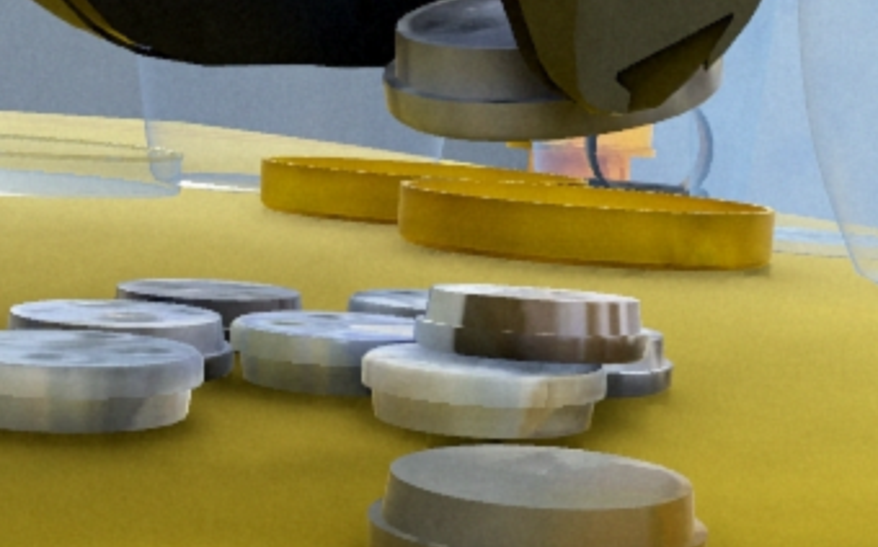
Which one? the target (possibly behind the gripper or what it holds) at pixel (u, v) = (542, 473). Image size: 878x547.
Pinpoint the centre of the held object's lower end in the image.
(557, 95)
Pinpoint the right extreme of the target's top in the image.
(694, 482)
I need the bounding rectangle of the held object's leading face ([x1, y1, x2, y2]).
[388, 54, 723, 144]
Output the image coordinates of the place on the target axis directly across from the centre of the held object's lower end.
(565, 96)
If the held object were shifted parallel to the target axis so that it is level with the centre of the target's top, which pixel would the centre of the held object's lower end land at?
(535, 455)
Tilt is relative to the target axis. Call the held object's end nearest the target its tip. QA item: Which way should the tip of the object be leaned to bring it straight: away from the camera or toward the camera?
The tip should be leaned 14.5° toward the camera.
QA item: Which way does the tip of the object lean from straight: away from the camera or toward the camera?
The tip leans 14.5° away from the camera.
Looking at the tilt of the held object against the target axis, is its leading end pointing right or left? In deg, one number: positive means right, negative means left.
9.2
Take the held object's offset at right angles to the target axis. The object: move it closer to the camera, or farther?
Closer
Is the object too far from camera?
Yes
